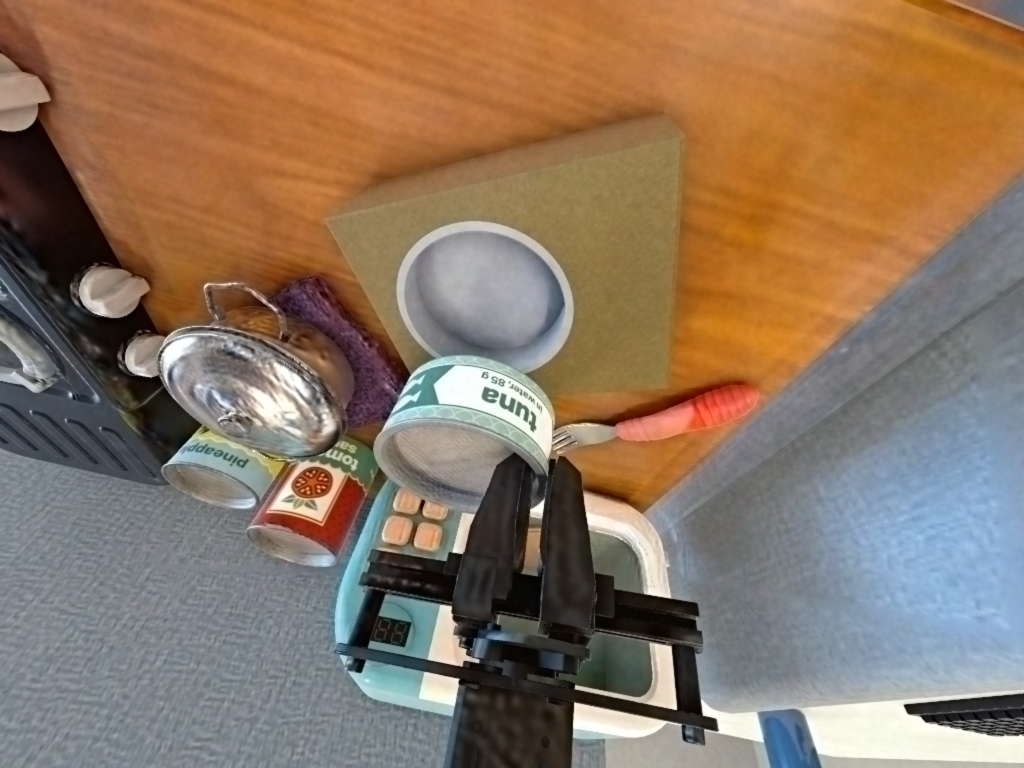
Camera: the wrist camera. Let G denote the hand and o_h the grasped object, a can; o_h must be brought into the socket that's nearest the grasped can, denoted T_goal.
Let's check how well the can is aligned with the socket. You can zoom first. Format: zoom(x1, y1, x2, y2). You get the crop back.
zoom(350, 230, 720, 600)
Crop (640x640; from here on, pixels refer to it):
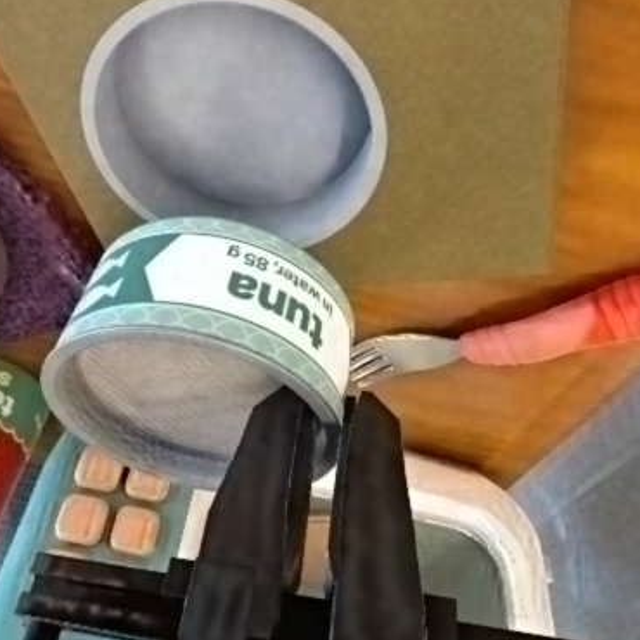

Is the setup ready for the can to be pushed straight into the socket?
Not yet. Swing the can's back end 3.3 degrees toward the camera, pivoting on its leading end. Shift the can 0.0097 m left and 0.0292 m toward the camera. Then guide it straight in.
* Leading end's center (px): (224,311)
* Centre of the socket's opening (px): (231,142)
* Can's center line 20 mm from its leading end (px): (203,379)
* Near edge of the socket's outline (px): (266,9)
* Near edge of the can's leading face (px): (253,223)
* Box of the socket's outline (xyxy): [94, 1, 371, 246]
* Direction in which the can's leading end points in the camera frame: [0.18, -0.72, 0.67]
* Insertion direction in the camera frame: [0.13, -0.69, 0.71]
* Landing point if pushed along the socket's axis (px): (243,237)
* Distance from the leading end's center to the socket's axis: 0.0308 m
